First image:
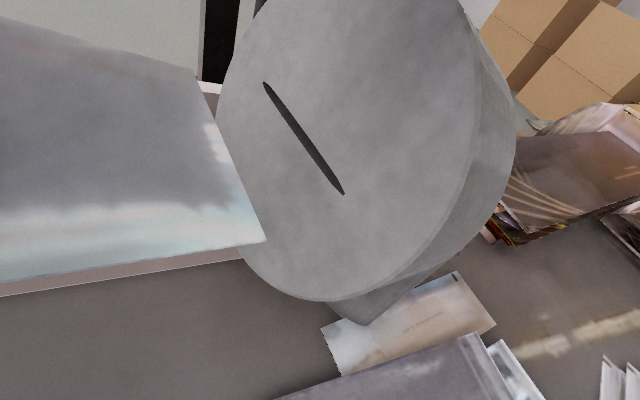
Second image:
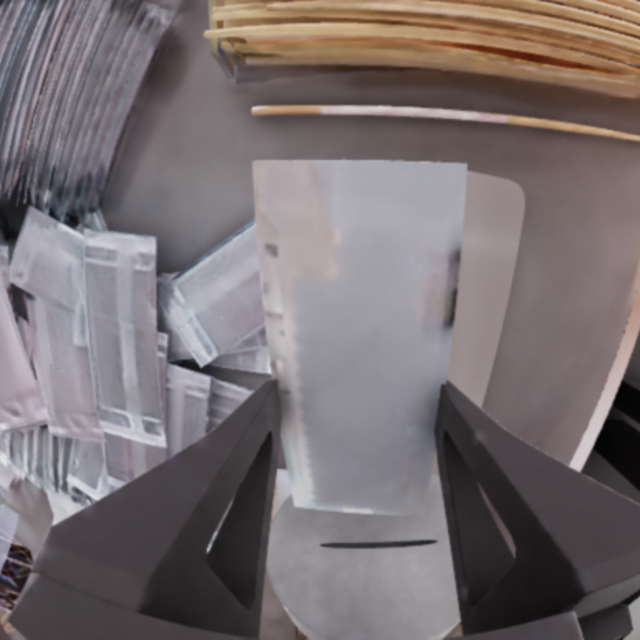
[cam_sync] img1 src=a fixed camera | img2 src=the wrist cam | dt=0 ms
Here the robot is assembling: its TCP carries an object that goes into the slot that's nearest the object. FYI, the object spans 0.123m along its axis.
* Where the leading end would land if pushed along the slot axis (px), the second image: (358, 540)
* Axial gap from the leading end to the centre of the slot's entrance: 26.1 mm
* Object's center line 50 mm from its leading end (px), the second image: (357, 420)
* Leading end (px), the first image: (223, 143)
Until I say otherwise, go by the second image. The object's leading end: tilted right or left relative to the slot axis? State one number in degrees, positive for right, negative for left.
1
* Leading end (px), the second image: (358, 512)
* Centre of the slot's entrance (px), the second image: (379, 545)
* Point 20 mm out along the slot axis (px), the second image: (381, 524)
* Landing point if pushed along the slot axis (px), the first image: (308, 158)
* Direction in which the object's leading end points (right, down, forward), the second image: [-0.01, 0.95, 0.31]
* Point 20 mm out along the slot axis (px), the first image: (238, 115)
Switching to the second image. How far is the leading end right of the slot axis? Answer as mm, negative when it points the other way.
-8.8
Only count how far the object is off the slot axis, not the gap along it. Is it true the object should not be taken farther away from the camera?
Yes
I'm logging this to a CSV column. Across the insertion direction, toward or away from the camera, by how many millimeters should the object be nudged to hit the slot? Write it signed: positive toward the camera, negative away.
1.8
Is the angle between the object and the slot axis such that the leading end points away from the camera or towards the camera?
Towards
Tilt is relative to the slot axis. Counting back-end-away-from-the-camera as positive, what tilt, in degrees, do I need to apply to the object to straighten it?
-4 degrees
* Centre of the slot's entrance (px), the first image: (298, 131)
